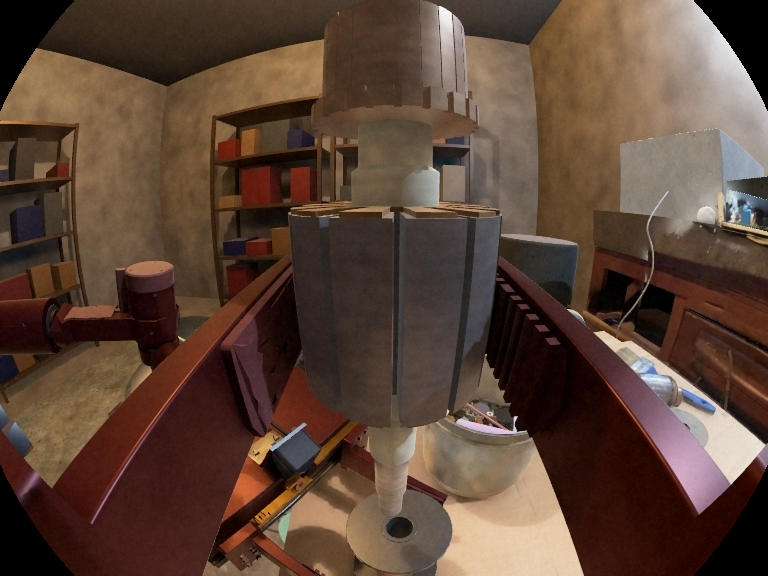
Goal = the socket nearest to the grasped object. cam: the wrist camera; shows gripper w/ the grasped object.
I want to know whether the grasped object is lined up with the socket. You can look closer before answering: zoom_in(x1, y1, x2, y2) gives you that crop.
zoom_in(330, 436, 470, 576)
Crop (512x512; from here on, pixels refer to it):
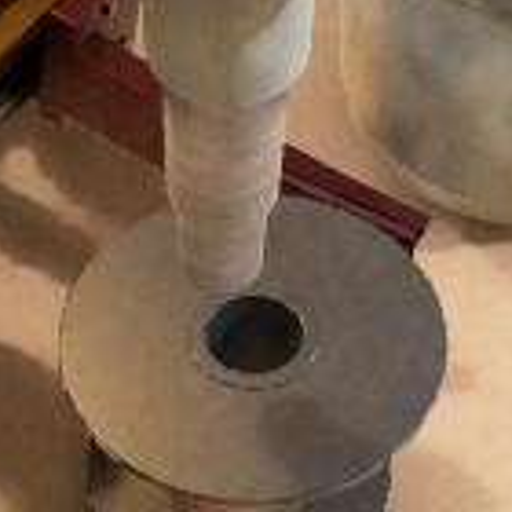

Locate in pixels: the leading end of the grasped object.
[220, 262]

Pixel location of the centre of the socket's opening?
[254, 334]

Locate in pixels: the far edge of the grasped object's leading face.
[223, 229]

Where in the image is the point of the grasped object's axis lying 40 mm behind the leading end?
[225, 76]

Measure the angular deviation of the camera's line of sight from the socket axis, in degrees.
27°

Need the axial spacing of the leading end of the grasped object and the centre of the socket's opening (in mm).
29.5 mm

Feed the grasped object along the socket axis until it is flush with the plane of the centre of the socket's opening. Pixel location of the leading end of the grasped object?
[216, 361]

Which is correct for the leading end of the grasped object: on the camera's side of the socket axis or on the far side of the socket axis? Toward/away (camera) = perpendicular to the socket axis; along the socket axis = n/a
camera's side

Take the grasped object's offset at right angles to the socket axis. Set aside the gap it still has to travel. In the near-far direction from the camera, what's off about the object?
It's too near the camera.

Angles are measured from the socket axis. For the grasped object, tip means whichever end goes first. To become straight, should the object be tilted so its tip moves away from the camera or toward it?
It should be tilted so its tip moves toward the camera.

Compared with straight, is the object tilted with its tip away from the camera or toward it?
It's tilted with its tip away from the camera.

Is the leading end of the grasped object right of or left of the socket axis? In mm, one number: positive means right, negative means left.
-4.9

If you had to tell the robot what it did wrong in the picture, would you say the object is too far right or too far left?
I'd say it's too far left.
